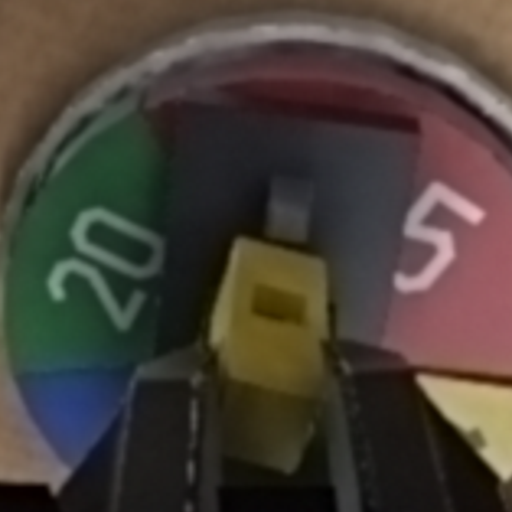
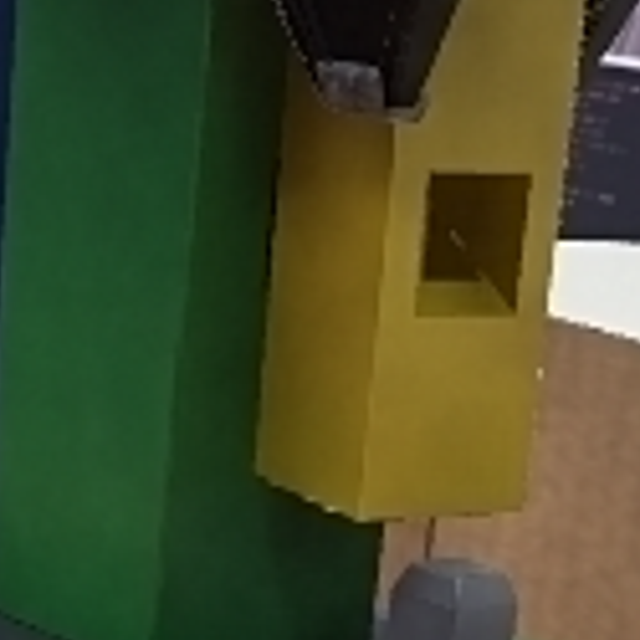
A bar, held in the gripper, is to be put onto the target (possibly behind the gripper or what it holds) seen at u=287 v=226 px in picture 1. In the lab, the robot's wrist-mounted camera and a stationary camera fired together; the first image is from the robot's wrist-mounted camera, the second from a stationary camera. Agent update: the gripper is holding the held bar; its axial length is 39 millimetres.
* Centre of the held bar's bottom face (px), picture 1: (268, 286)
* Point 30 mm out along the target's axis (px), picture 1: (278, 322)
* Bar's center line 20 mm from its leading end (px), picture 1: (265, 351)
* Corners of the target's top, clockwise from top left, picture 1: (271, 207), (308, 212), (302, 245), (266, 240)
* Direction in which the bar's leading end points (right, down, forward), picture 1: [0.09, -0.35, 0.93]
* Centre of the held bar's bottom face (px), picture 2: (387, 494)
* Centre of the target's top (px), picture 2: (458, 566)
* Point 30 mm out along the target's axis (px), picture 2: (518, 106)
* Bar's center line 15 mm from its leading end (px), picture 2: (409, 278)
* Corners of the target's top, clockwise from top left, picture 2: (398, 559), (459, 553), (518, 573), (457, 579)
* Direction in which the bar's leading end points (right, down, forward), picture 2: [-0.07, 0.92, 0.38]
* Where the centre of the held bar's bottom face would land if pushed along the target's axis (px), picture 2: (382, 534)
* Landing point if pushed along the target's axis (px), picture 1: (269, 277)
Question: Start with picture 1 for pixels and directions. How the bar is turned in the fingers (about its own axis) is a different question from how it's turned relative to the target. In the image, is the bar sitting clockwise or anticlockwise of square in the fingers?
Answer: clockwise
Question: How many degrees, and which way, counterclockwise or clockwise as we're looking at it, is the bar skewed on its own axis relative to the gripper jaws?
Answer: 19.0 degrees clockwise
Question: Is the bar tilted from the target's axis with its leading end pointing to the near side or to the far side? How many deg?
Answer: Far side, 0.6°
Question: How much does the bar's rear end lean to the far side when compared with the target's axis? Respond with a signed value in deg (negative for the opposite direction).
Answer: -0.6
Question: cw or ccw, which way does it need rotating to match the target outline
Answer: ccw
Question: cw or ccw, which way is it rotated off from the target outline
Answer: cw
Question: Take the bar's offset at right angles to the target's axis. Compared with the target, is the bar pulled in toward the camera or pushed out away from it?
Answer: Pushed out
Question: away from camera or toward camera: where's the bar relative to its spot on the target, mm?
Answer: away from camera, 9.3 mm
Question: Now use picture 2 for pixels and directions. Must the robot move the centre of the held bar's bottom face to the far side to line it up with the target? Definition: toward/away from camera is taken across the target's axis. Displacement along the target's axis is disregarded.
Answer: No
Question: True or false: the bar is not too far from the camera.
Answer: False
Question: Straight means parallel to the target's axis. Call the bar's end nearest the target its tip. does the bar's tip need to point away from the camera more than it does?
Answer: no
